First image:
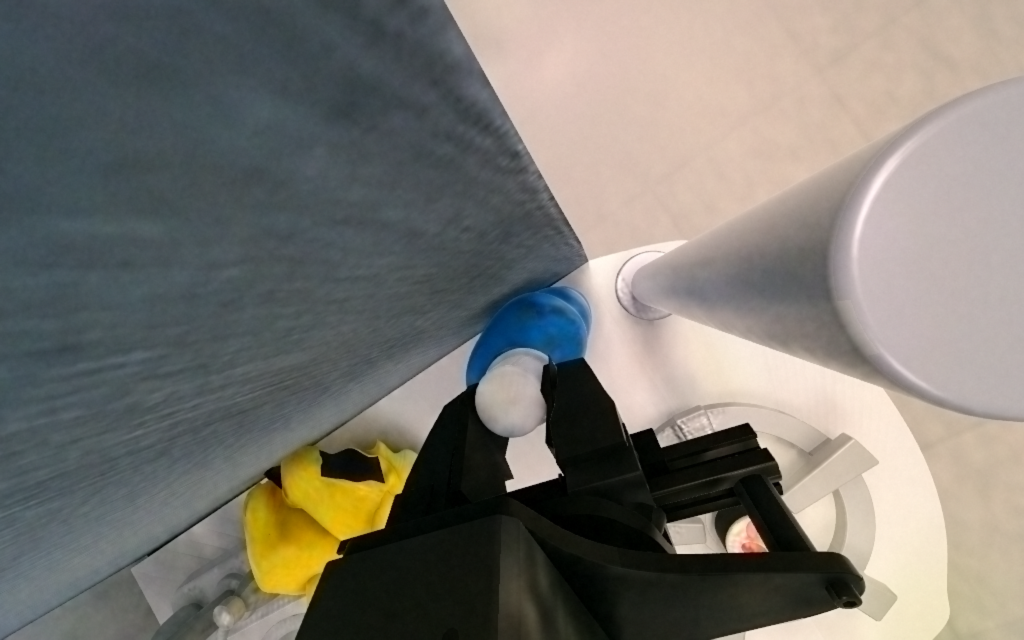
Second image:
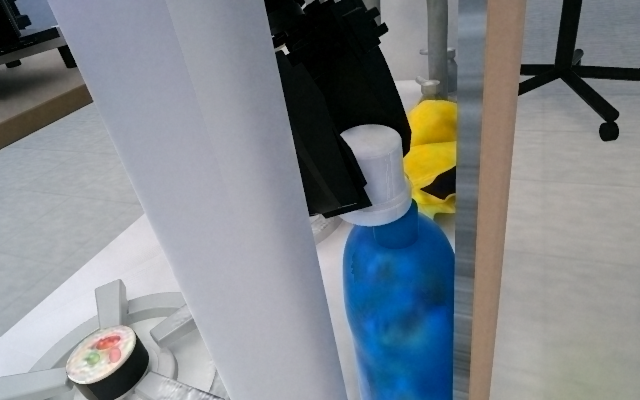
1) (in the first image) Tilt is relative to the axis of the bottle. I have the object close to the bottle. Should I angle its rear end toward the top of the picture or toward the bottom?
Bottom

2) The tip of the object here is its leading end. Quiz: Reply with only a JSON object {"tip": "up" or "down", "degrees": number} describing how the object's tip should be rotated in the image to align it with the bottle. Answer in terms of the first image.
{"tip": "up", "degrees": 3}

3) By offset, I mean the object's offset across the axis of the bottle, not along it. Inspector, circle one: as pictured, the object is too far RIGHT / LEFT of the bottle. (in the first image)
Right

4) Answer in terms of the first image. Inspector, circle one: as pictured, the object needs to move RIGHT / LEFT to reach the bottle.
Left

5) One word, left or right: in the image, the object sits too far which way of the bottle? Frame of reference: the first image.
right

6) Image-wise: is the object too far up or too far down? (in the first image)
Too far down

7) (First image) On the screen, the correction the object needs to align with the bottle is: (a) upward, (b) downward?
(a) upward
